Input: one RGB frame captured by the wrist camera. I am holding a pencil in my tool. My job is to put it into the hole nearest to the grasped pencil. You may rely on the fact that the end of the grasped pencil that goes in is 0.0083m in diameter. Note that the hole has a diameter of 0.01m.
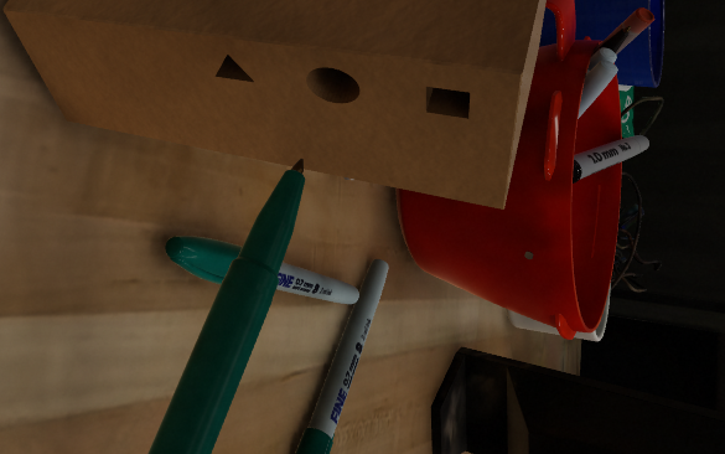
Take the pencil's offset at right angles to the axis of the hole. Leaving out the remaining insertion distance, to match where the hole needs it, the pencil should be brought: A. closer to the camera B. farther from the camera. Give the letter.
B
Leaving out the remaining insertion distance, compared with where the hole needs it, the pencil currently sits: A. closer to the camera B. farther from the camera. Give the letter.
A
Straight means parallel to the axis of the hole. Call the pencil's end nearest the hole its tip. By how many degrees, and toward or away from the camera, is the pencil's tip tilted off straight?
6.4 degrees, toward the camera.
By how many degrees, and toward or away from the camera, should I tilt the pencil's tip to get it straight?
6.4 degrees, away from the camera.
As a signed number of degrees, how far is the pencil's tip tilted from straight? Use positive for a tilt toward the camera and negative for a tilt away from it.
+6.4°
